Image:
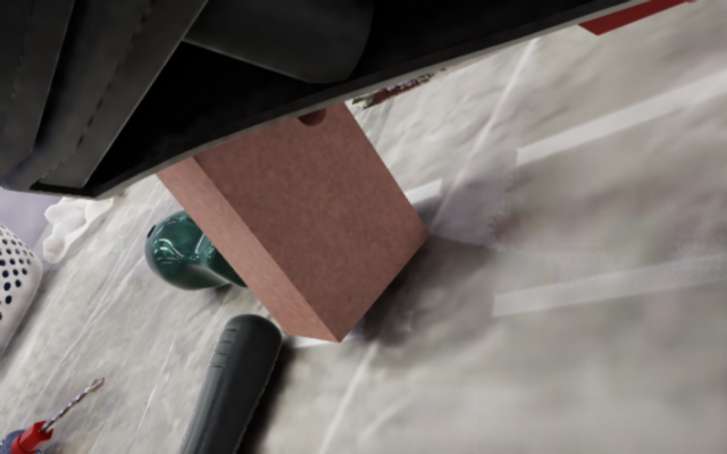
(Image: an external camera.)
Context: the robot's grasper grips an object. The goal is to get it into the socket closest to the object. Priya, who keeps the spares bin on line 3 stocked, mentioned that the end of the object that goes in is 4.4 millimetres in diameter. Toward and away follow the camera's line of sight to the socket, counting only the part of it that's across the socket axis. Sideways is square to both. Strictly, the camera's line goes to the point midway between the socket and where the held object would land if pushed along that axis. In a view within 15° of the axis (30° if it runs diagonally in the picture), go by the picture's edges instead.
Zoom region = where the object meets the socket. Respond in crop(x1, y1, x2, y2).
crop(280, 30, 440, 190)
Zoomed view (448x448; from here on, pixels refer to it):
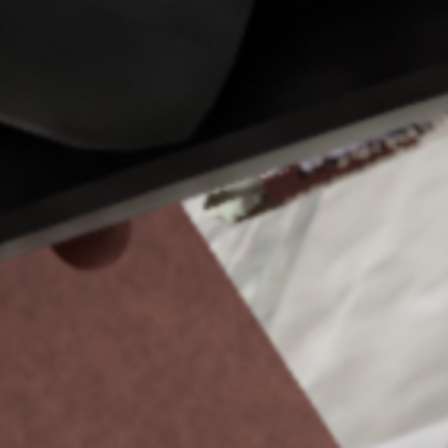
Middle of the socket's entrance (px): [85, 216]
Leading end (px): [207, 208]
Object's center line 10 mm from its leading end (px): [283, 174]
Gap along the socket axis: 16 mm
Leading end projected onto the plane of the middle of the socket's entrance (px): [105, 245]
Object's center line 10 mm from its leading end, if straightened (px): [283, 181]
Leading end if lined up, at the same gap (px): [187, 176]

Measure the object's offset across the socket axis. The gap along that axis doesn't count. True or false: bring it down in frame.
False

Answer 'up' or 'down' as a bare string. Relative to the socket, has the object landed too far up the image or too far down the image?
down

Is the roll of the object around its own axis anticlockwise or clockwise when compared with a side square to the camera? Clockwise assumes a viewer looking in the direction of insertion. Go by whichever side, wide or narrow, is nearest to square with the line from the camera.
Anticlockwise

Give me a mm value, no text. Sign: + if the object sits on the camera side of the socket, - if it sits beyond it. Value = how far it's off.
-1
